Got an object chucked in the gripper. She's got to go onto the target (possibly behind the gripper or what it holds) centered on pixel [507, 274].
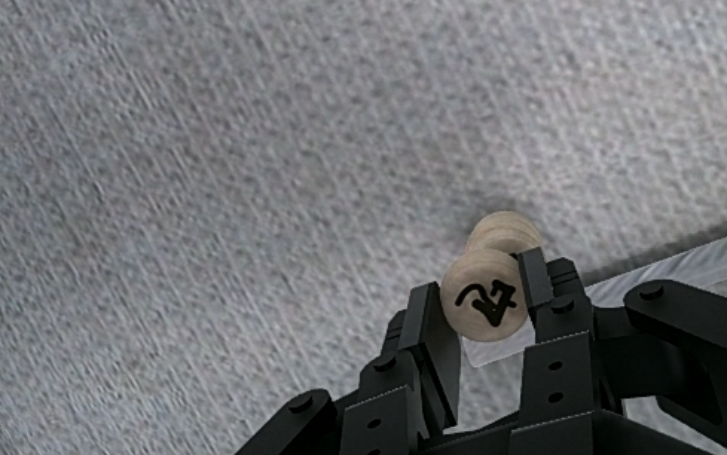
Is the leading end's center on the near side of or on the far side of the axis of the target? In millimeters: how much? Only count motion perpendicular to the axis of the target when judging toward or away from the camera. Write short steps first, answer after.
Leading end at (485, 285), target at (507, 274)
Gap along the axis ≈ 16.3 mm
Pushed straight on, it lands at (486, 266)
Its miss has a component of 8.6 px to the near side
Scale that way ≈ 3.18 px/mm
Offset = 8.6 / 3.18 = 2.7 mm
Final answer: 2.7 mm to the near side
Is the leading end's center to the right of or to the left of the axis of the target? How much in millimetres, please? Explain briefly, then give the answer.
Leading end at (485, 285), target at (507, 274)
Gap along the axis ≈ 16.3 mm
Pushed straight on, it lands at (486, 266)
Its miss has a component of 21.1 px left
Scale that way ≈ 3.3 px/mm
Offset = 21.1 / 3.3 = 6.4 mm
Final answer: 6.4 mm left
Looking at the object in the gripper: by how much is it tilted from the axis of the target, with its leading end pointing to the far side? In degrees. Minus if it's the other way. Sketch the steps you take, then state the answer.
If it were straight, the object would be seen about 21° from end-on
It's seen about 28° from end-on
Its back end leans 28 - 21 = 7° to the far side, so its leading end points to the near side
Final answer: -7
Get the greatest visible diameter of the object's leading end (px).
85
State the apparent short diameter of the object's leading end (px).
76
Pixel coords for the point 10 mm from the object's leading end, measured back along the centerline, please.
(486, 303)
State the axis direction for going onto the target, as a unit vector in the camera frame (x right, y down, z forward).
[0.04, -0.14, 0.99]
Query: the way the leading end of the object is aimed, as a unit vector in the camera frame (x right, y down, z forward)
[-0.01, -0.26, 0.97]
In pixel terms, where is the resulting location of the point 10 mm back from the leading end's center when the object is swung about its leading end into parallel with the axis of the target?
(484, 299)
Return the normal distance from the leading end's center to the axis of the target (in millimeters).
6.9
